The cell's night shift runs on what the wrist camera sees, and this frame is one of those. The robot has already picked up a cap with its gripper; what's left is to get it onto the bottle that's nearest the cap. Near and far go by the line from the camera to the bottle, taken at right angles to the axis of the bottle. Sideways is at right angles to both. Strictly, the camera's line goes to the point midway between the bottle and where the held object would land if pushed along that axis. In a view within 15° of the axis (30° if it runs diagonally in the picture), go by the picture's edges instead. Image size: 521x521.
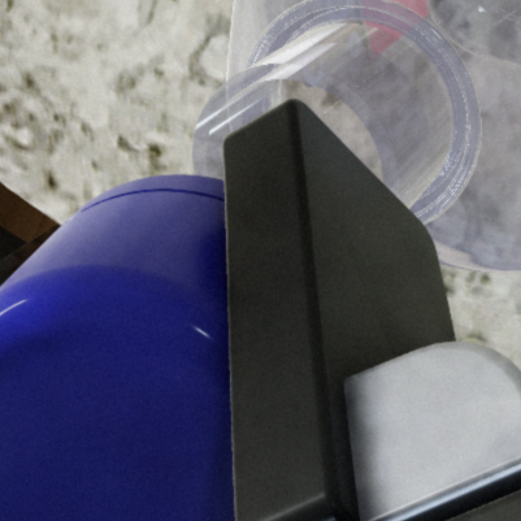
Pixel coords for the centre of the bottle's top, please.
(291, 171)

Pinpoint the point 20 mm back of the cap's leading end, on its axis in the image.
(117, 465)

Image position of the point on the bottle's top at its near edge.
(366, 101)

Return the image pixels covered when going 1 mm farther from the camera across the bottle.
7.6

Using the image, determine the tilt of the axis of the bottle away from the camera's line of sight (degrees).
31°

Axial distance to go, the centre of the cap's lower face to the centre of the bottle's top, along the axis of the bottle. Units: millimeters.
32.6 mm

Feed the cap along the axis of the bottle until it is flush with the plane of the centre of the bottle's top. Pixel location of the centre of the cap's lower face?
(330, 208)

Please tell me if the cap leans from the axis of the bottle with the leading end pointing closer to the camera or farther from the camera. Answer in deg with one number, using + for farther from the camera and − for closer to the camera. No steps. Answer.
+8

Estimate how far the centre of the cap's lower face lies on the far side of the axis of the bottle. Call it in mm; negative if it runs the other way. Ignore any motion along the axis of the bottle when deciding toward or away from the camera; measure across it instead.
-0.5

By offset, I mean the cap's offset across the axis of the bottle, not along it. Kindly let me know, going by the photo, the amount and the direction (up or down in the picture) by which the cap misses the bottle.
Down, 6.0 mm

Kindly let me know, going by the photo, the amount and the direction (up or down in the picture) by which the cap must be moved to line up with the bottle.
Up, 6.0 mm

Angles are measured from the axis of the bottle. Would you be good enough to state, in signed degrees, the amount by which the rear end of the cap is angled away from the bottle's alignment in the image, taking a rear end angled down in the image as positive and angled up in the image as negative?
+7°

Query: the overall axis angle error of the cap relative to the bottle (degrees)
10°
